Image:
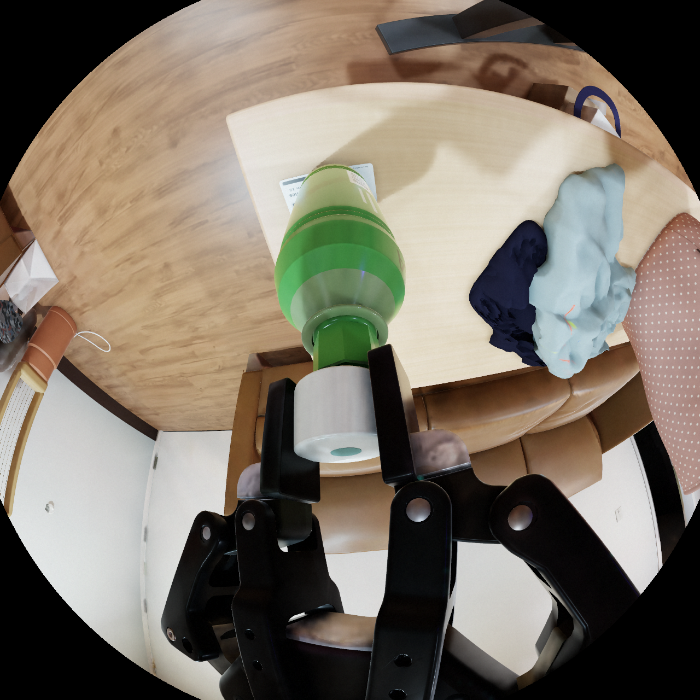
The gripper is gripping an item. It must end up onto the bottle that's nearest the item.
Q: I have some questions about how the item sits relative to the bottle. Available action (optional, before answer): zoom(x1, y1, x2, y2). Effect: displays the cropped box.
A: zoom(250, 320, 420, 490)
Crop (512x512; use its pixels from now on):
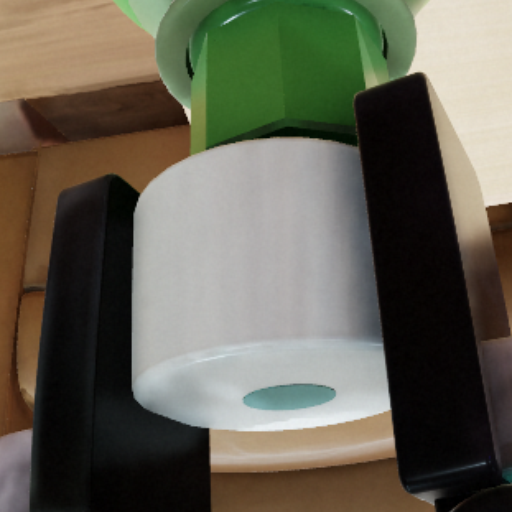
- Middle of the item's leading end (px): (274, 212)
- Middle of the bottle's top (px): (297, 182)
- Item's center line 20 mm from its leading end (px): (289, 391)
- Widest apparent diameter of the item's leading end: 277 px
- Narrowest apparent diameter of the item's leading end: 136 px
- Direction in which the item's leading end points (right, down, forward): [-0.09, -0.79, 0.61]
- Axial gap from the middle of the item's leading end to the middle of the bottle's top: 5.0 mm
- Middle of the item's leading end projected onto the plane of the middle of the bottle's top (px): (271, 173)
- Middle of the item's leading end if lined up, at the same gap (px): (300, 220)
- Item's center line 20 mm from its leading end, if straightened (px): (285, 390)
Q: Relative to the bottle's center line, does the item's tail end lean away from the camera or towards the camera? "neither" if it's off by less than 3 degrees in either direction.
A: neither
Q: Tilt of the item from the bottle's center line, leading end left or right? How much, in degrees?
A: Left, 1 degree
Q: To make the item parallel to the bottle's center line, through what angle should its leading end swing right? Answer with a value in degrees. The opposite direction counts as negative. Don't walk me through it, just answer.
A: 1
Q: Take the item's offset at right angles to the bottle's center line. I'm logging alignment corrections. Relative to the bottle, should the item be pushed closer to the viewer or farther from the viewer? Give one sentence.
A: It should be pushed farther from the viewer.
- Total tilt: 2 degrees
